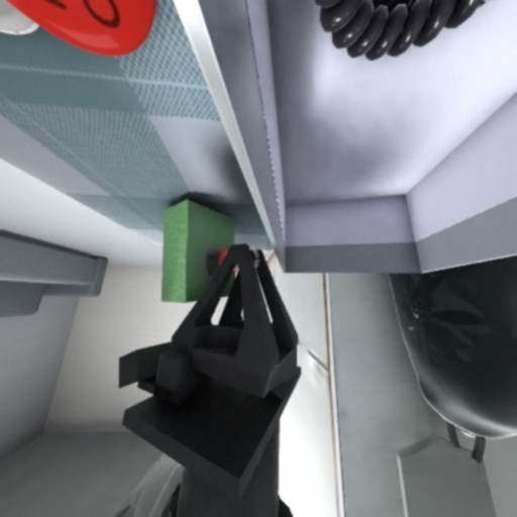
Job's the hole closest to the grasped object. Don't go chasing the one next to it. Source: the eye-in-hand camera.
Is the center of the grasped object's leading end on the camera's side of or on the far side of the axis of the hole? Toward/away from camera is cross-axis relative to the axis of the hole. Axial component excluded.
Camera's side
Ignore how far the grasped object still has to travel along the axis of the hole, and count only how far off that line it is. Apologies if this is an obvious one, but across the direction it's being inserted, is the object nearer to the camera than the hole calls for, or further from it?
nearer
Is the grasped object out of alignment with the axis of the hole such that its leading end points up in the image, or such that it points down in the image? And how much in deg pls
Down, 0.1 degrees
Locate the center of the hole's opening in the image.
(216, 262)
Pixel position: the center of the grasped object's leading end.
(227, 261)
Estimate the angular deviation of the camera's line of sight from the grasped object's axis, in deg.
46.1 degrees
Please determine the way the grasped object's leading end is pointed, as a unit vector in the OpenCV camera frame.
[-0.83, 0.10, 0.54]
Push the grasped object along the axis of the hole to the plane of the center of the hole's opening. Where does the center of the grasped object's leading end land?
(211, 263)
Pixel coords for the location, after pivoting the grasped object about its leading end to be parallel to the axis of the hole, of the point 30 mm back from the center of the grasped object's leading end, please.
(255, 258)
